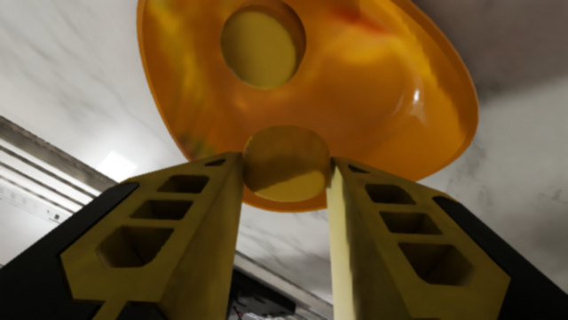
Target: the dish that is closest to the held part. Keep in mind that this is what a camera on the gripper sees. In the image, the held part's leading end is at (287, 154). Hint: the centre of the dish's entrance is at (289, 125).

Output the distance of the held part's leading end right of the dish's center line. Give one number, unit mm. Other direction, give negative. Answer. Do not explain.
+2
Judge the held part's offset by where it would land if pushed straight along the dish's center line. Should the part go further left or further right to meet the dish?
left
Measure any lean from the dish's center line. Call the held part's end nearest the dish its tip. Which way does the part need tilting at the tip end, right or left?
Right
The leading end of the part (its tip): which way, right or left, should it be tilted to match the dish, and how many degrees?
Right, 12°
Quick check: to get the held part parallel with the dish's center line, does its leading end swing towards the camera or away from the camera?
away
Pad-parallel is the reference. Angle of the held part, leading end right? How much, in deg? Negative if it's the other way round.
0
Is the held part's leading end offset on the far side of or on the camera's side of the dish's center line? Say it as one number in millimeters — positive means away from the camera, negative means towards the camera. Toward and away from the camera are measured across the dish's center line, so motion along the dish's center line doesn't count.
+8
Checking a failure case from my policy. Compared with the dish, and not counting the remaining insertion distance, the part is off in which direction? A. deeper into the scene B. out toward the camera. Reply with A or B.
A
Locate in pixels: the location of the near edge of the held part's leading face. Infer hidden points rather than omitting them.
(297, 125)
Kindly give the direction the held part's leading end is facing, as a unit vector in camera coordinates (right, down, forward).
[0.04, -0.81, 0.59]
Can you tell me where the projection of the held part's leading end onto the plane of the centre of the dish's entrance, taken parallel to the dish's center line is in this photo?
(290, 143)
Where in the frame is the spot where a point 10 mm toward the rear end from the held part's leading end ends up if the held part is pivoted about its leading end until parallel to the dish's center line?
(280, 174)
